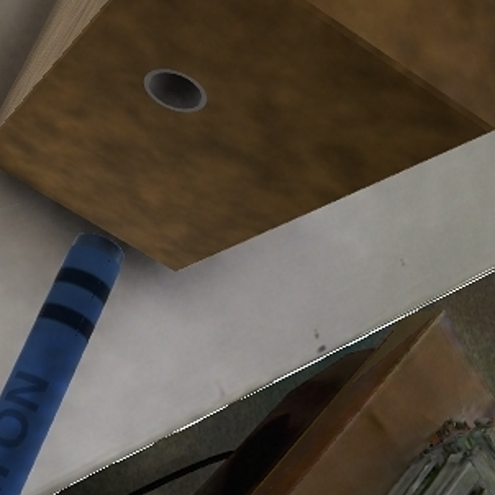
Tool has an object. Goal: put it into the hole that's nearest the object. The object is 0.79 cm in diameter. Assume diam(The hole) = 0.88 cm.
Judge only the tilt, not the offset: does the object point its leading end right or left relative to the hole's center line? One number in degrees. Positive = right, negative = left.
0
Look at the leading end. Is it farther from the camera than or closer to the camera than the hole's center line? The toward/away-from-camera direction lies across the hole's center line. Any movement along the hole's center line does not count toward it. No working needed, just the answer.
closer
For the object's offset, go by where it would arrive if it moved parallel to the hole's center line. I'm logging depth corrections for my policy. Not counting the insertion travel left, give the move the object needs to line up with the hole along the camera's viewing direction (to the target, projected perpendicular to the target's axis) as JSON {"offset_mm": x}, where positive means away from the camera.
{"offset_mm": 5}
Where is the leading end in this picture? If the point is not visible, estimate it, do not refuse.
(101, 244)
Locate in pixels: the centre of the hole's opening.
(175, 91)
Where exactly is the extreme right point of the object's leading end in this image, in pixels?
(125, 255)
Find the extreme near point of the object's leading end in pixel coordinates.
(105, 235)
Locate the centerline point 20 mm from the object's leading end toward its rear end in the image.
(45, 367)
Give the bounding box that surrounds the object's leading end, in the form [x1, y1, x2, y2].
[77, 230, 125, 258]
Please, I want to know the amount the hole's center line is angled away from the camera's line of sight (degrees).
57
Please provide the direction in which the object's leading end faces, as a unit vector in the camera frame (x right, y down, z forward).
[0.42, -0.86, 0.30]
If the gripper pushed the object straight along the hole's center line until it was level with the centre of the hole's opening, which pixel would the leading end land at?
(179, 71)
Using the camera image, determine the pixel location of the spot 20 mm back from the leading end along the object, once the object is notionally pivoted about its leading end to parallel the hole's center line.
(45, 367)
